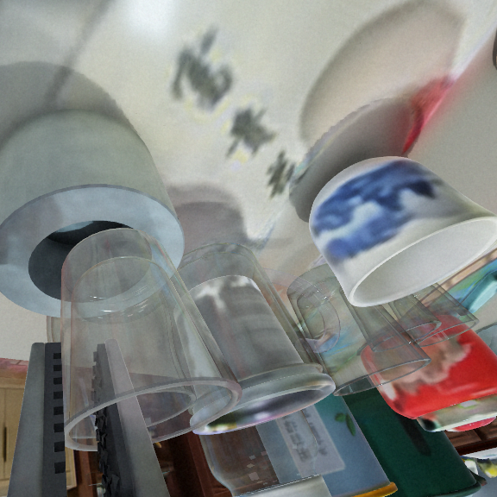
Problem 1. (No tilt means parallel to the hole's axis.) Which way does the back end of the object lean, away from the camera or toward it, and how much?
Toward the camera, 3 degrees.

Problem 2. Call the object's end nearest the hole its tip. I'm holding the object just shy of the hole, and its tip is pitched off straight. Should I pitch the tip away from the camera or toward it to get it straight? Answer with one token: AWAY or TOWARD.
TOWARD

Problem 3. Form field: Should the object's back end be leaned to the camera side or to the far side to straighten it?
The back end should be leaned 3° to the far side.

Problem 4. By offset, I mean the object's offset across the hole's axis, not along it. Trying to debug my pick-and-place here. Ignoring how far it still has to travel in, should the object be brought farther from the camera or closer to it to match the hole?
Farther

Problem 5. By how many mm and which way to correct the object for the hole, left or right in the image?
8.0 mm left

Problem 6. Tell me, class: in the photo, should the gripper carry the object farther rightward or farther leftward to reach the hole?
It should carry it farther leftward.

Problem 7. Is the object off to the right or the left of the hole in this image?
The right
